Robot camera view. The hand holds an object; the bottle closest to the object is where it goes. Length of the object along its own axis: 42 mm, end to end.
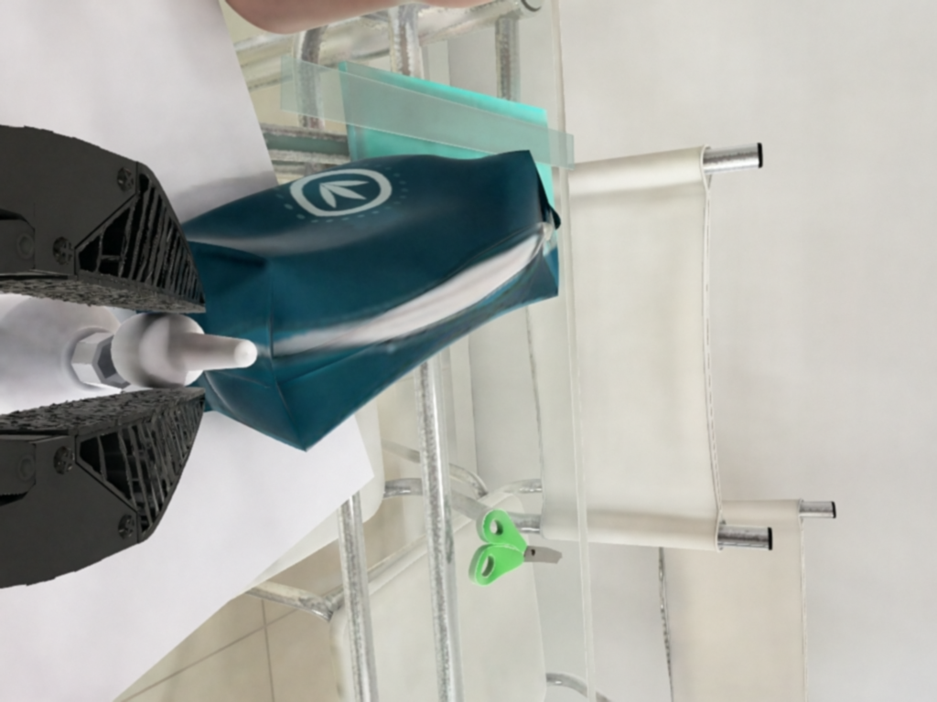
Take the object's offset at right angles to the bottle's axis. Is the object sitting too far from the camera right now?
Yes
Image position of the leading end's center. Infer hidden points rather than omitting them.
(145, 350)
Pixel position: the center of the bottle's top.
(119, 361)
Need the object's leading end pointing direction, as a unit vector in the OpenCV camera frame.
[-0.80, -0.02, 0.60]
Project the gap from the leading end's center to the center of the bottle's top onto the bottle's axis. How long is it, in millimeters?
8 mm
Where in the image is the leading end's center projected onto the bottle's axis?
(135, 362)
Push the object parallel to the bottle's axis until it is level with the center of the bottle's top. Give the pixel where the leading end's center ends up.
(130, 349)
